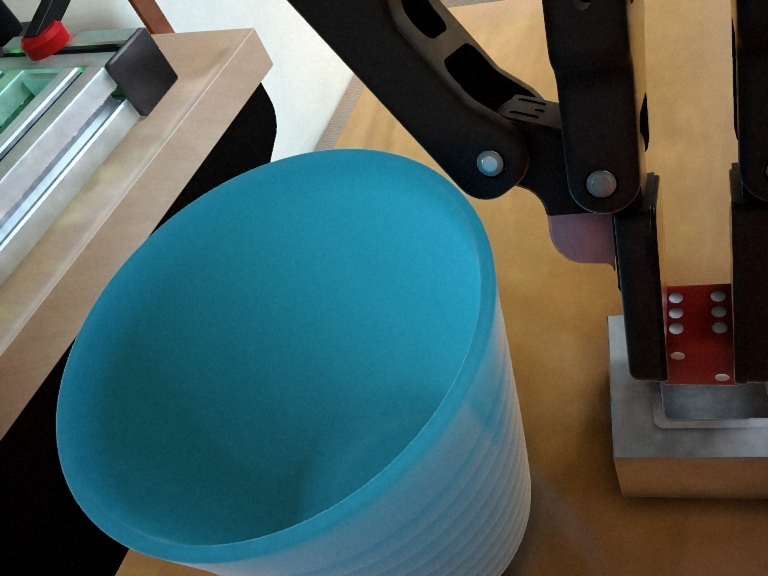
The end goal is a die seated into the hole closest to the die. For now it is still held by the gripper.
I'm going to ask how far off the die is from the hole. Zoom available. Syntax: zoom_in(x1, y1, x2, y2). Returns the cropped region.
zoom_in(538, 280, 768, 510)
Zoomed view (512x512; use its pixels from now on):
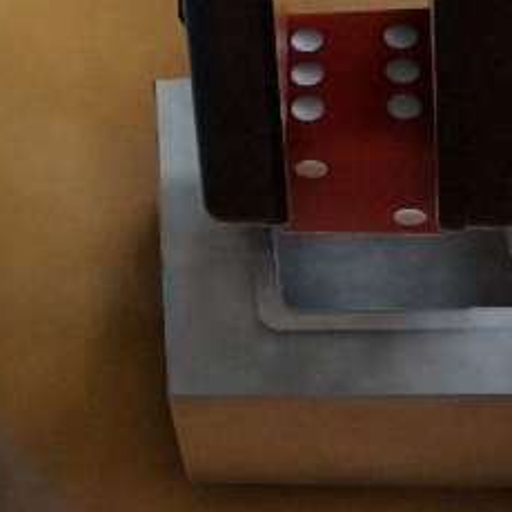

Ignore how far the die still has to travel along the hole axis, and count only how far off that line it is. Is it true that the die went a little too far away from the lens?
Yes

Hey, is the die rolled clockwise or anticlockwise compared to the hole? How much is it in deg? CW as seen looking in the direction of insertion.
4.8 degrees clockwise

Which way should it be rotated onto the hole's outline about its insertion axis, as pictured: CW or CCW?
CCW

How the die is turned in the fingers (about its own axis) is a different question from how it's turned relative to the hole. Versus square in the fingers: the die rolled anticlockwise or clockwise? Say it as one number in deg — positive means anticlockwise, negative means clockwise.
1.2

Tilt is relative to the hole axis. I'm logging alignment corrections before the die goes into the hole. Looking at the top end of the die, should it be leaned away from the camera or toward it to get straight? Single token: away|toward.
toward

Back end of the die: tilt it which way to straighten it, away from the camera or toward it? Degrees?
Toward the camera, 3.1°
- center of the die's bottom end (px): x=362, y=170
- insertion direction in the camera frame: [0.34, 0.59, 0.73]
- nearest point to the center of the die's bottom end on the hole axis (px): x=389, y=189
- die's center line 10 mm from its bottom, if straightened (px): x=361, y=113
